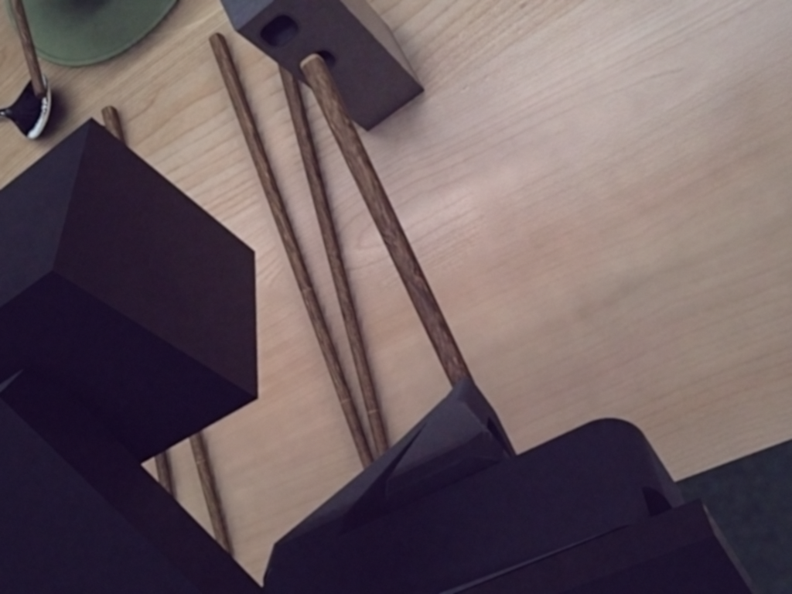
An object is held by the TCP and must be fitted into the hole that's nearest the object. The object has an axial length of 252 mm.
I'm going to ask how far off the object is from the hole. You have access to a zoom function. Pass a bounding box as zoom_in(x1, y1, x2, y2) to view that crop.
zoom_in(210, 0, 390, 180)
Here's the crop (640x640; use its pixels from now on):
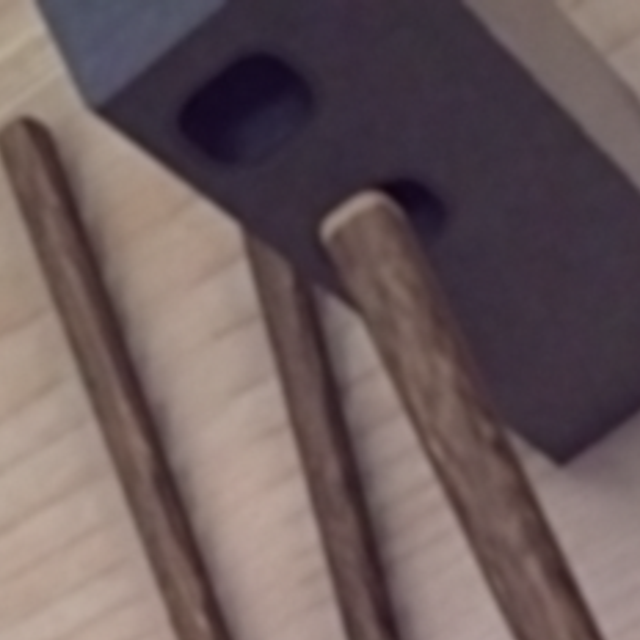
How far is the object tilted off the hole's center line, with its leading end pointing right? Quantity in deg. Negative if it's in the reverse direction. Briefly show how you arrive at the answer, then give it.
Leading end at [360, 220]
30 mm back along its center line: [479, 473]
If it were straight, that would be at [490, 471]
The difference has a component of 10.6 px left
At about 11.19 px/mm, that's 10.6 / 11.19 = 0.9 mm
Its tail end leans asin(0.9 / 30) = 2° that way, so its leading end points right
=> 2
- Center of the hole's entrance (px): [246, 109]
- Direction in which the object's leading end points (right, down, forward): [-0.39, -0.86, 0.32]
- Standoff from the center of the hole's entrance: 16.9 mm
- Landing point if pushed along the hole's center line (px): [291, 87]
